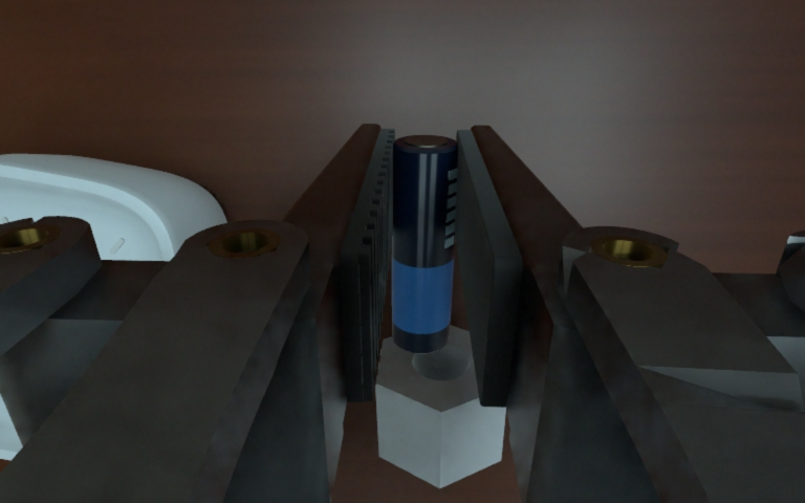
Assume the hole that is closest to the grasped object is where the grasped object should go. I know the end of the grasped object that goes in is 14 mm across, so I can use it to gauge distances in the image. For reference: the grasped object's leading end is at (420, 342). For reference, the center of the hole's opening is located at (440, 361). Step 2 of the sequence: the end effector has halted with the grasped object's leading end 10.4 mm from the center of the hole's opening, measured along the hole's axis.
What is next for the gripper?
Move the grasped object 5.3 mm right and 6.0 mm away from the camera. Then slide it straight in.
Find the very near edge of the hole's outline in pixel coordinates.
(441, 380)
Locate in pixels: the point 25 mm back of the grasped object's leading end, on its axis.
(422, 251)
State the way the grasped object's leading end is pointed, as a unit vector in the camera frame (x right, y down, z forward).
[-0.01, 0.90, 0.43]
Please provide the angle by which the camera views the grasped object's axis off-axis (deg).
54
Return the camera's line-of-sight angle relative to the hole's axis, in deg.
52
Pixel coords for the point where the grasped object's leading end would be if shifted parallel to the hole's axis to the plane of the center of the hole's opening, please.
(420, 375)
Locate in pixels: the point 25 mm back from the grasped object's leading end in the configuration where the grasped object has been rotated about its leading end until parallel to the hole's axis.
(420, 251)
